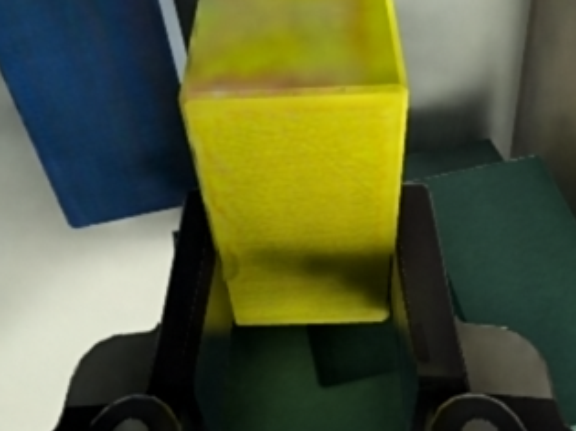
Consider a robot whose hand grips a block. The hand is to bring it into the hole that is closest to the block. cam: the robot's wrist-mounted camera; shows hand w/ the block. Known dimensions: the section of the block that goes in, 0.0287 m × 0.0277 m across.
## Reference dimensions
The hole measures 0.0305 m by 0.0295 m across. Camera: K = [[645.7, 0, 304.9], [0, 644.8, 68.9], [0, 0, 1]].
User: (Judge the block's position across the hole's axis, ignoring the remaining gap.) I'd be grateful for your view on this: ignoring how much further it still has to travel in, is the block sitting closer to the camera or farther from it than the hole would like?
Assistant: farther
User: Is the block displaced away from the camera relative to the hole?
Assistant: Yes
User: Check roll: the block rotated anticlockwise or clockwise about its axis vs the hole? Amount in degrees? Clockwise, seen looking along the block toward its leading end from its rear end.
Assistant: clockwise, 11°
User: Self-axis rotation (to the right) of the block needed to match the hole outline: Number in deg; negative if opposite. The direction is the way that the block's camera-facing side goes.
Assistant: 11
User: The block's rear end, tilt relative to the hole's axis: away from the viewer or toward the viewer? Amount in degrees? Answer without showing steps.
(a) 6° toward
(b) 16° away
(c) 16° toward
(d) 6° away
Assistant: d
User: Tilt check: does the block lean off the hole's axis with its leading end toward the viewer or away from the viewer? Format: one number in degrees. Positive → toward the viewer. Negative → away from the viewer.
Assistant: 6
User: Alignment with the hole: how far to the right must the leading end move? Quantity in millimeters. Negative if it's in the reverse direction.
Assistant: 13
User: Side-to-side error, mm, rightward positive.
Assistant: -13 mm
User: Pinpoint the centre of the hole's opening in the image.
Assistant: (377, 294)
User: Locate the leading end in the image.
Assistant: (309, 258)
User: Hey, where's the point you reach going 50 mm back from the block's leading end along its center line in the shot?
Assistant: (294, 73)
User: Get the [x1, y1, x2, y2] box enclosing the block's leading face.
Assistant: [233, 199, 388, 327]
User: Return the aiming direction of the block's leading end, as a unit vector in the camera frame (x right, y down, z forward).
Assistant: [0.05, 0.74, 0.67]
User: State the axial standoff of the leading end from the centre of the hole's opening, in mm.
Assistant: 6 mm
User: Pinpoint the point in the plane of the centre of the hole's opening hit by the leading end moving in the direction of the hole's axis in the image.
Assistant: (311, 271)
